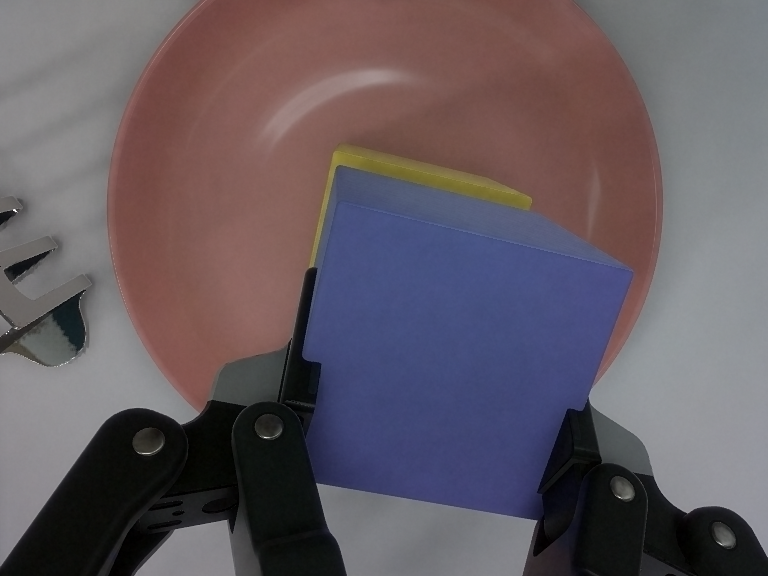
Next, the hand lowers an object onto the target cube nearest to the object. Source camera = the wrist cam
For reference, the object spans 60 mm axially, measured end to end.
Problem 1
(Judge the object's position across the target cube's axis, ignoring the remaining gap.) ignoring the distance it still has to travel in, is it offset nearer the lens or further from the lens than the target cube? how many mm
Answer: further from the lens, 2.9 mm

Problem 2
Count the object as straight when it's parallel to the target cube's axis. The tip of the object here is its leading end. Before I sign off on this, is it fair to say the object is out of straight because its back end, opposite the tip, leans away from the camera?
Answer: Yes
